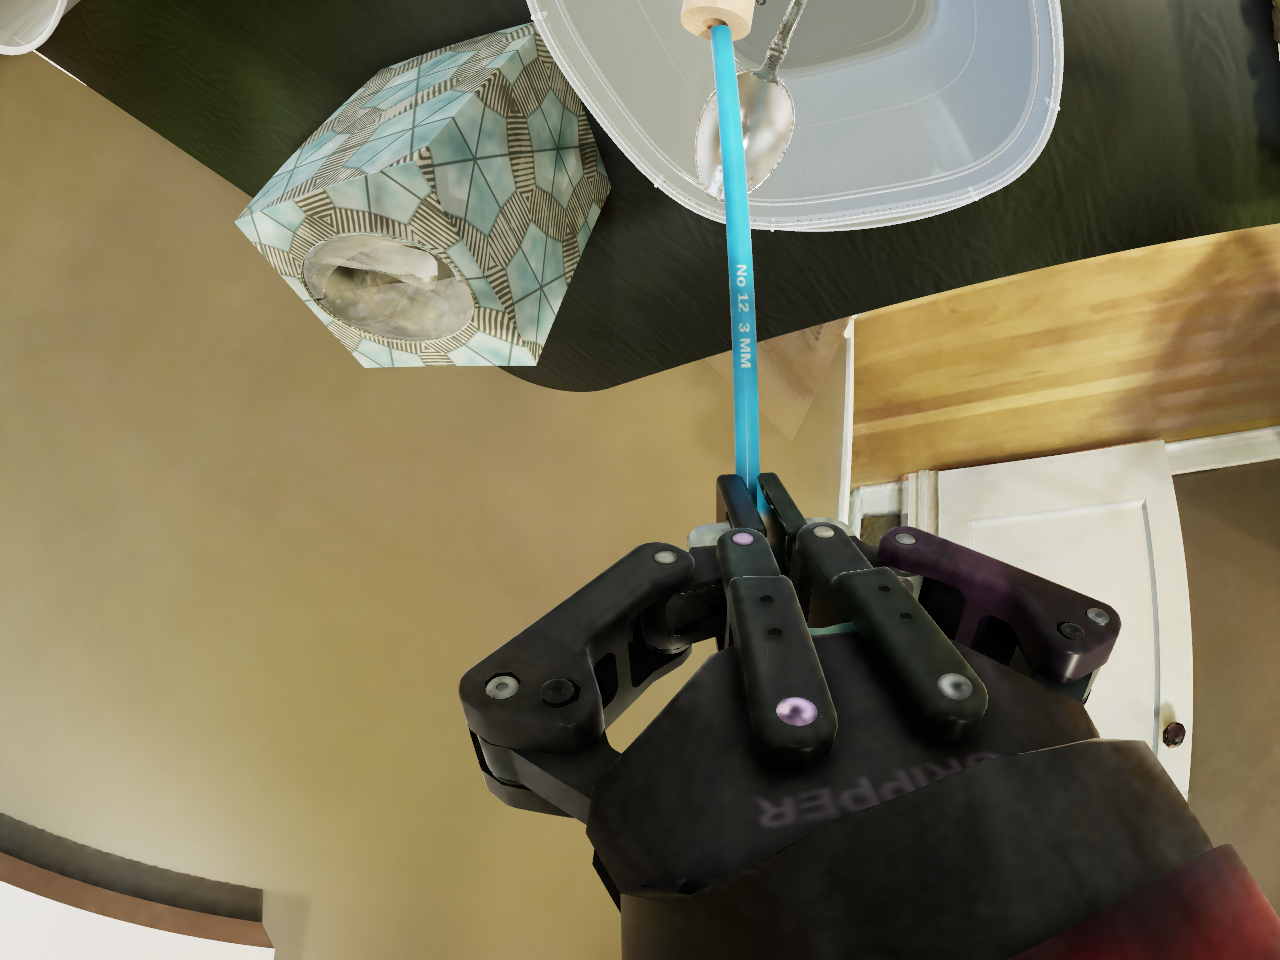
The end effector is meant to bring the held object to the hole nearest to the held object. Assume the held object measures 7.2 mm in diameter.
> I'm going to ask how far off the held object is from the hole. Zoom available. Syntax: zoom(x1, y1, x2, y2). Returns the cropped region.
zoom(660, 0, 760, 100)
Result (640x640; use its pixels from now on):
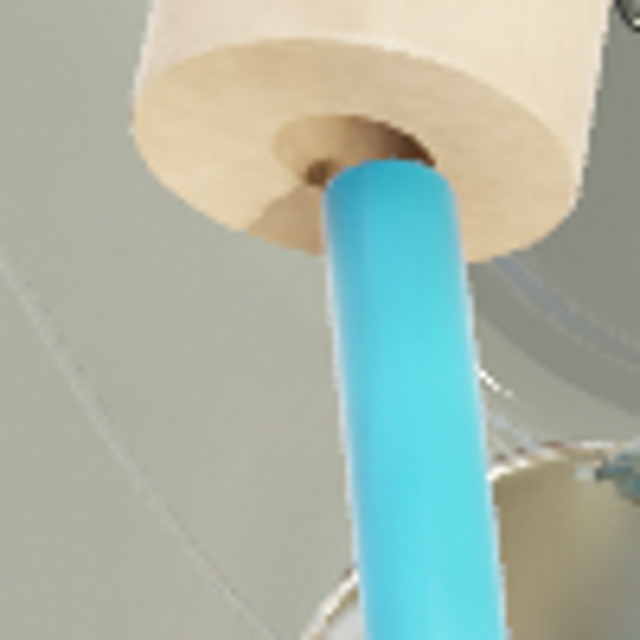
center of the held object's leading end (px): (386, 188)
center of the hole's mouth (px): (353, 156)
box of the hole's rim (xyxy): [271, 114, 435, 198]
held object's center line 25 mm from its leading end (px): (426, 556)
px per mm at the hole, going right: 19.4
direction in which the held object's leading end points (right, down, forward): [-0.03, -0.99, -0.12]
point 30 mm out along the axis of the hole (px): (267, 620)
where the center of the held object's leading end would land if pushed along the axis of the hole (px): (389, 176)

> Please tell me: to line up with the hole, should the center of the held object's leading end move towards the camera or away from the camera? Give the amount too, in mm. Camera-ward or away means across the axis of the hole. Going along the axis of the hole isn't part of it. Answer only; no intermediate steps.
towards, 1.4 mm

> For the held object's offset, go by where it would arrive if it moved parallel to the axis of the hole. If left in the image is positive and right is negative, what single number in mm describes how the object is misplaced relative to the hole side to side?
-2.0 mm

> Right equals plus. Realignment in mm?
-2.0 mm

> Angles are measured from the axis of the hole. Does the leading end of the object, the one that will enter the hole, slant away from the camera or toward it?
away

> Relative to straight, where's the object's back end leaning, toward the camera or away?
It's leaning toward the camera.
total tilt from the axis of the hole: 14°
